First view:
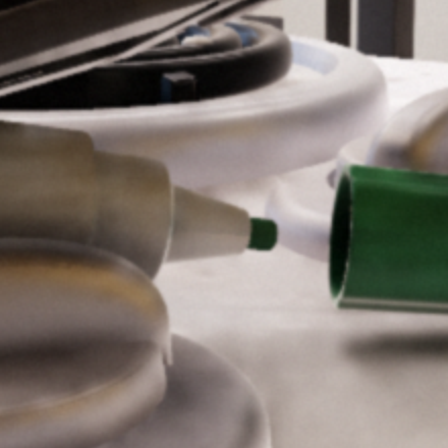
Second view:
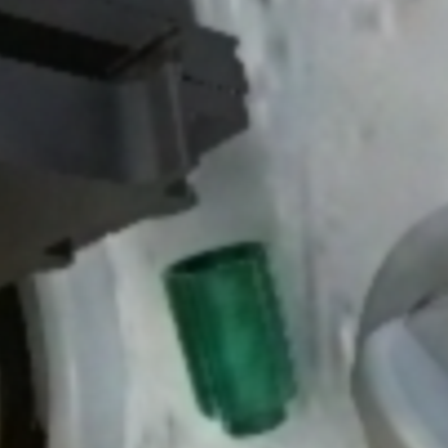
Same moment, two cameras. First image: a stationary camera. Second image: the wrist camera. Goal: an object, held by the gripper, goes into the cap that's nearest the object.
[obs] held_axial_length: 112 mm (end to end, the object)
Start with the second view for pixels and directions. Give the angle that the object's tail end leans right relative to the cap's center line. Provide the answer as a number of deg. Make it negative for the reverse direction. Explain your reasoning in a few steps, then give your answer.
Leading end at [189, 209]
10 mm back along its center line: [161, 149]
If it were straight, that would be at [173, 145]
The difference has a component of 13.6 px left
At about 6.67 px/mm, that's 13.6 / 6.67 = 2.0 mm
Its tail end leans asin(2.0 / 10) = 12° that way, so its leading end points right
Answer: -12
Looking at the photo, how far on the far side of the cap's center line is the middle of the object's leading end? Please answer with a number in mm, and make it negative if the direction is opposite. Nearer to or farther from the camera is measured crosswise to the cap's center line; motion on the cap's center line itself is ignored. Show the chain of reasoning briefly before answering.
The second view: leading end at [189, 209], cap at [215, 258]
The first view: leading end at [274, 236], cap at [339, 236]
Let g be the gap along the axis, d the offset away from the second view's camera, and s the offset to the right in the second view
s ≈ -1.9 mm
In the second view it looks 8.1 mm out along the axis: 0.98 g + 0.19 d = 8.1
In the first view it looks 0.6 mm across the axis (down is positive): 0.74 d + 0.67 s = 0.6
Solving: g = 7.8 mm, d = 2.5 mm
Answer: 2.5
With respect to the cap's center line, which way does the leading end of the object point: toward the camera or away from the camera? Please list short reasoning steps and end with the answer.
If it were straight, the object would be seen about 82° from end-on
It's seen about 90° from end-on
Its tail end leans 90 - 82 = 8° away from the camera, so its leading end points toward the camera
Answer: toward
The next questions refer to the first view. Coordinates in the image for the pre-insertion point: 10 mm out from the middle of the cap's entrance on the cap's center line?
[252, 228]
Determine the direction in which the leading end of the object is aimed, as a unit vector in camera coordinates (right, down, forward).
[0.93, 0.09, 0.36]
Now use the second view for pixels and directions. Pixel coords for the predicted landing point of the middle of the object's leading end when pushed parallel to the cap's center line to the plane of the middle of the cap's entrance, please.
[202, 258]
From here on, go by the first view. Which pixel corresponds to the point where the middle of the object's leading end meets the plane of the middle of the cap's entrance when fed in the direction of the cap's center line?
[343, 241]
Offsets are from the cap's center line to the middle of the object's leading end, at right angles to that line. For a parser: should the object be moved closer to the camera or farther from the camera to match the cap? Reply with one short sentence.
It should be moved farther from the camera.
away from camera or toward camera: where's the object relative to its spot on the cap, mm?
toward camera, 3.1 mm
